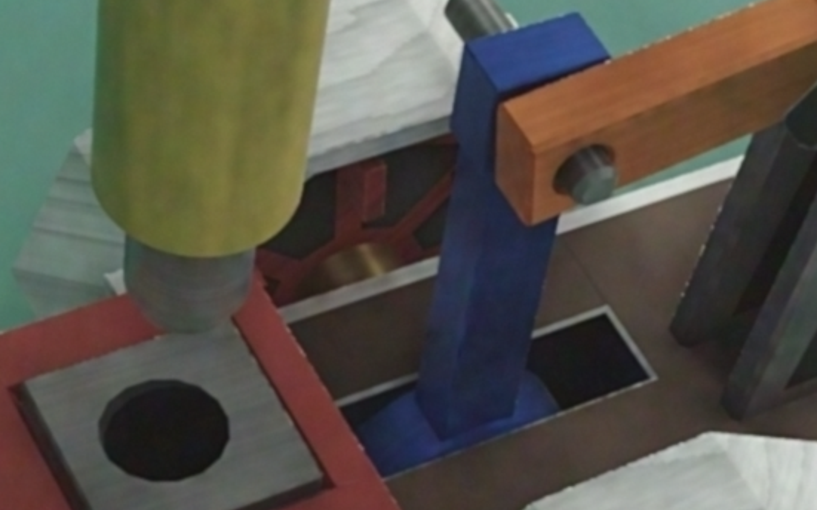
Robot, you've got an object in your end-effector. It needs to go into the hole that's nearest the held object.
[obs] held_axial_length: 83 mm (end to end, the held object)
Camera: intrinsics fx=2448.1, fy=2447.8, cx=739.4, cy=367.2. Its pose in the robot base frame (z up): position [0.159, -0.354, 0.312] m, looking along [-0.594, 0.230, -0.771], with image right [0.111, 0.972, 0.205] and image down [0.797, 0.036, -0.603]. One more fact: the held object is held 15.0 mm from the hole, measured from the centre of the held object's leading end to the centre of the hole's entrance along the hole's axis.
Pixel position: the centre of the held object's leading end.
(185, 292)

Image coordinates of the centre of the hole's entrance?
(164, 429)

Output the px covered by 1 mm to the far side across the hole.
7.1

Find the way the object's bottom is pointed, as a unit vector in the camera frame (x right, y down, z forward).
[-0.24, 0.57, 0.79]

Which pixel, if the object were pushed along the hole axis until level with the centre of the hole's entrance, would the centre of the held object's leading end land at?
(181, 372)

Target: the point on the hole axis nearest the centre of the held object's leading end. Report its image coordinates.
(167, 351)

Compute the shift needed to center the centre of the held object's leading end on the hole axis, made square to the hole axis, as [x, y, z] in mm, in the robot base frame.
[8.4, -1.8, 0.0]

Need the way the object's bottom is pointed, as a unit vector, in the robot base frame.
[-0.04, -0.03, -1.00]

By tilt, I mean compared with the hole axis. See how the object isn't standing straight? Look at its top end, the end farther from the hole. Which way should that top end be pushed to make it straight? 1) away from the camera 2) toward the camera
1

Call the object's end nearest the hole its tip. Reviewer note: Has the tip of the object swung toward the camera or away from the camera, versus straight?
The tip has swung 2° away from the camera.

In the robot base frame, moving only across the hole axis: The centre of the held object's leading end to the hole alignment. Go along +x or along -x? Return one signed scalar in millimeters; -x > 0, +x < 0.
-8

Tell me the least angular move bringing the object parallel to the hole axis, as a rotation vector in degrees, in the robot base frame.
[2, -2, 0]

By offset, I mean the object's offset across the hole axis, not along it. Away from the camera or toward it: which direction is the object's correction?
Toward the camera.

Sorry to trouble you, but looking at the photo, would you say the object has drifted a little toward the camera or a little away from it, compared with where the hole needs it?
away

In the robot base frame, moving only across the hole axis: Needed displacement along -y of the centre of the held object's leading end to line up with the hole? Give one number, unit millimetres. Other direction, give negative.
2
